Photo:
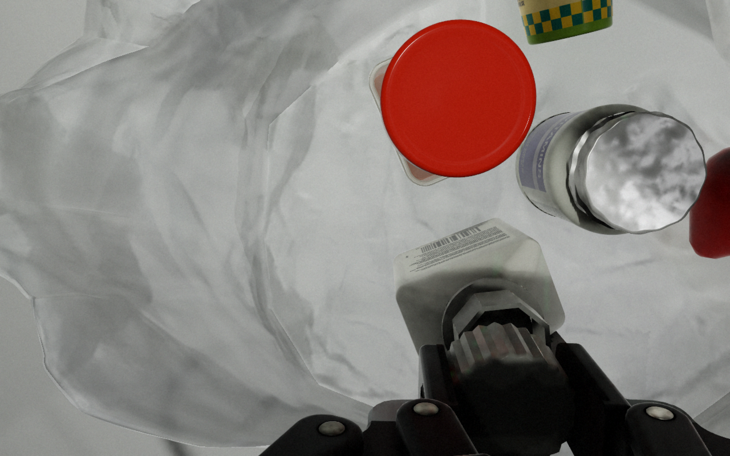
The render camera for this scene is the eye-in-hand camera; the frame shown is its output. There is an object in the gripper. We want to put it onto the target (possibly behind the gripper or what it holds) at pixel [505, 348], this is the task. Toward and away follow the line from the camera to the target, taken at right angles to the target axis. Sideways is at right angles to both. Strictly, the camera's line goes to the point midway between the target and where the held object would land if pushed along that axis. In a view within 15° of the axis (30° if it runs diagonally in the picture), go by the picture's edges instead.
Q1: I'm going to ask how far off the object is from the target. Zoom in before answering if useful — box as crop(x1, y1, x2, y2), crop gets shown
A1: crop(410, 206, 660, 456)
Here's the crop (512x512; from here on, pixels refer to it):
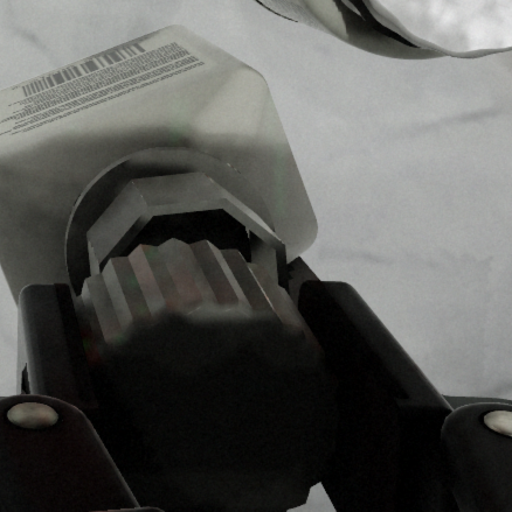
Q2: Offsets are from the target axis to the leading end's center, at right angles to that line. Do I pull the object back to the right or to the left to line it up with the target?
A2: right
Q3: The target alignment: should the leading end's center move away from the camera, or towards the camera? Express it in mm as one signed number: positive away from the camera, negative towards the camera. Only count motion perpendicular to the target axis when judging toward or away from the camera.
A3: -3.6
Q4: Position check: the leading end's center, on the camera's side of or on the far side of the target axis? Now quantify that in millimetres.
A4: far side, 3.6 mm
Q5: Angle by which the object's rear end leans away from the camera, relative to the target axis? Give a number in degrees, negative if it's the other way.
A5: +4
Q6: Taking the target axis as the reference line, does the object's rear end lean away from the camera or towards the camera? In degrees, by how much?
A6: away, 4 degrees
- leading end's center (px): [177, 354]
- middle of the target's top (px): [195, 292]
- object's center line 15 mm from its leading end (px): [201, 410]
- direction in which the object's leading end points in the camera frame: [0.02, -0.21, 0.98]
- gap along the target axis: 7.2 mm
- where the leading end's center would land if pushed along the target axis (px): [168, 334]
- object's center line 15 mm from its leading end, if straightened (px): [200, 401]
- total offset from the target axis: 7.1 mm
